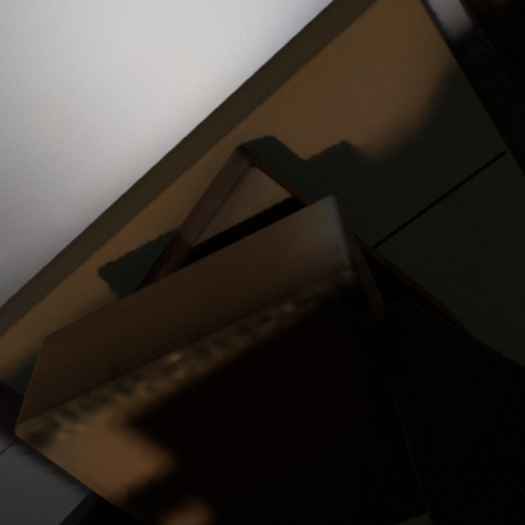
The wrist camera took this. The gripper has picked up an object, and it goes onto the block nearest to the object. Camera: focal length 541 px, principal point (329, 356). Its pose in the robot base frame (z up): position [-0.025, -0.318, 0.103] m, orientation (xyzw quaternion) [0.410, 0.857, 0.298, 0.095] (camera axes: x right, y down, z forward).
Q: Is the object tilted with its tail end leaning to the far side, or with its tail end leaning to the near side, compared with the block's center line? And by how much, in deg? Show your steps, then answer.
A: Leading end at (263, 378)
10 mm back along its center line: (263, 422)
If it were straight, that would be at (262, 421)
The difference has a component of 1.6 px to the far side
At about 5.04 px/mm, that's 1.6 / 5.04 = 0.3 mm
Its tail end leans asin(0.3 / 10) = 2° that way, so its leading end points to the near side
=> 2° to the far side
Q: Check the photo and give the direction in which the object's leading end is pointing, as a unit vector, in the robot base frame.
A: [-0.01, -0.04, -1.00]
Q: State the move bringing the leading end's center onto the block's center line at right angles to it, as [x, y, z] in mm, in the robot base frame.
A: [-2.4, 3.2, 0.0]
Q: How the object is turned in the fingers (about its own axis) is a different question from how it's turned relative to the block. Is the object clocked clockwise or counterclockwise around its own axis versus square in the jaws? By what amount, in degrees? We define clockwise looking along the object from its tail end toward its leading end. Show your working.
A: Across its leading end, its midline runs from (139, 429) to (398, 322)
Square in the fingers, that would run from (154, 442) to (388, 304)
So it's rolled about 10° clockwise
=> 10° clockwise
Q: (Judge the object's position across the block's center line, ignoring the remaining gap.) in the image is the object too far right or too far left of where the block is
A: too far left
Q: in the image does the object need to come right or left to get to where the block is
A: right
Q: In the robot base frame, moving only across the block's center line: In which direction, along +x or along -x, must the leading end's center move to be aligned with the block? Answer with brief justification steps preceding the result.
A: Move right ≈ 4.0 mm, along [-0.60, 0.80, 0.00]
Move to the far side ≈ 0.1 mm, along [0.80, 0.60, 0.00]
x: 4.0 × -0.6 + 0.1 × 0.8 = -2.3 mm
=> -x
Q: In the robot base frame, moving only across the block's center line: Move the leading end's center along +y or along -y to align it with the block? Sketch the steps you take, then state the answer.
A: Move right ≈ 4.0 mm, along [-0.60, 0.80, 0.00]
Move to the far side ≈ 0.1 mm, along [0.80, 0.60, 0.00]
y: 4.0 × 0.8 + 0.1 × 0.6 = 3.3 mm
=> +y
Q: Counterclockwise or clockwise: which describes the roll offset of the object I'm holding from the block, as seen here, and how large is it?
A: Clockwise, 26°.
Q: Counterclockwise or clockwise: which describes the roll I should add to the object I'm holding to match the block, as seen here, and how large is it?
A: Counterclockwise, 26°.
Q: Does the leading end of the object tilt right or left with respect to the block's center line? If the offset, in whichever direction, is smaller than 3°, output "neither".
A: neither
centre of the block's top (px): (287, 364)
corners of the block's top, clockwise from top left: (253, 164), (482, 342), (308, 492), (89, 385)
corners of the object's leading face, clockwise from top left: (34, 328), (334, 188), (436, 416), (208, 502)
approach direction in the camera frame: [-0.08, -0.59, 0.80]
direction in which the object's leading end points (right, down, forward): [-0.11, -0.61, 0.78]
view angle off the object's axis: 40°
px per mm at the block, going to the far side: 4.8
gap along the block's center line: 3.9 mm
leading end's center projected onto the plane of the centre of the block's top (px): (263, 363)
